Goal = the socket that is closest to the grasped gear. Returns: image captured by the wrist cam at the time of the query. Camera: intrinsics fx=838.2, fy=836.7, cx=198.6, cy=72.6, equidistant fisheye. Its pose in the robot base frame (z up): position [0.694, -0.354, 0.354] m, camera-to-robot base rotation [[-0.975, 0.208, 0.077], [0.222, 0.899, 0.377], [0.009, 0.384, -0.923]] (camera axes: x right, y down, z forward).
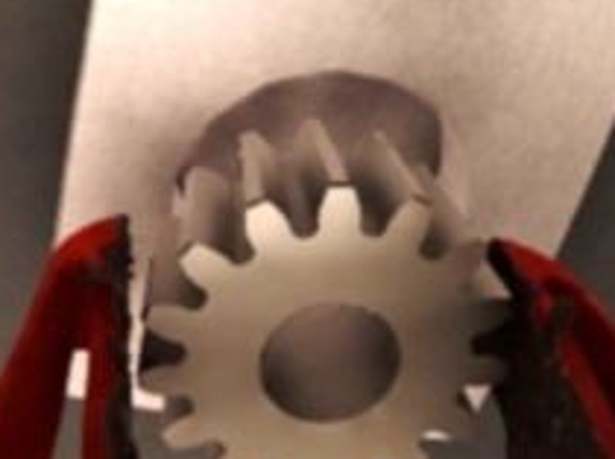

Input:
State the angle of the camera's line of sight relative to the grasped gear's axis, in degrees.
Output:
25.8°

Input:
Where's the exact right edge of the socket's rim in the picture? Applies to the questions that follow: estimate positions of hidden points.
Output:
[468, 173]

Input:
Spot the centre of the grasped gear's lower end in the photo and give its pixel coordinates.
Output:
[307, 268]

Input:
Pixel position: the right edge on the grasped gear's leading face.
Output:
[456, 229]

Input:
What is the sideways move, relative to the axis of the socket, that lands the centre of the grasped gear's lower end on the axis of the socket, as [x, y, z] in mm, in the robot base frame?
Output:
[-4.2, -0.3, 0.0]

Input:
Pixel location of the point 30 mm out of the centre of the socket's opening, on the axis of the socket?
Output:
[357, 341]

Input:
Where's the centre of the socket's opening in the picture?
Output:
[323, 210]

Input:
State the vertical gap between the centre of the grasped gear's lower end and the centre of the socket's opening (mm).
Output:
12.9 mm

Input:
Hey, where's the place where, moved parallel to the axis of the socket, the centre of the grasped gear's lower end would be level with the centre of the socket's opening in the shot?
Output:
[296, 217]

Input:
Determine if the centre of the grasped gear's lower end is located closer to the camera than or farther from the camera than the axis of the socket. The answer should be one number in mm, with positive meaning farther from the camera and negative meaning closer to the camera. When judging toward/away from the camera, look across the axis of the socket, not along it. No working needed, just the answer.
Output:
0.2

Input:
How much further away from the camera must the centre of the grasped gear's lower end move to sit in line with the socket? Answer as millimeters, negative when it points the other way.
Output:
-0.2

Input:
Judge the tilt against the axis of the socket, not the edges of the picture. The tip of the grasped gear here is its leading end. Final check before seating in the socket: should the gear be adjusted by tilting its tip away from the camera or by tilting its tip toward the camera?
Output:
It should be adjusted by tilting its tip 10.9° toward the camera.

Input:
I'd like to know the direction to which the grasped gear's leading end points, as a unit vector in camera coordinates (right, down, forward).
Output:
[0.02, -0.20, 0.98]

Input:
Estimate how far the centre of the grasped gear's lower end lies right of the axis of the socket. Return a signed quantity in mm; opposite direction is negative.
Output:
-4.2

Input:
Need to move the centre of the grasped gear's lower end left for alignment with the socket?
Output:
No

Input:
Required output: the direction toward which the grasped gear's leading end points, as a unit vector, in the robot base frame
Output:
[0.02, 0.19, -0.98]

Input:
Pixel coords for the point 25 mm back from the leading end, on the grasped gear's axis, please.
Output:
[329, 362]

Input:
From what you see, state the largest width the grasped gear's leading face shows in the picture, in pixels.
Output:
308 px

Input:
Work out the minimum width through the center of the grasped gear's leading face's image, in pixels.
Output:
273 px

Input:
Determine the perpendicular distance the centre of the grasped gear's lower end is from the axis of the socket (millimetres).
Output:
4.2 mm
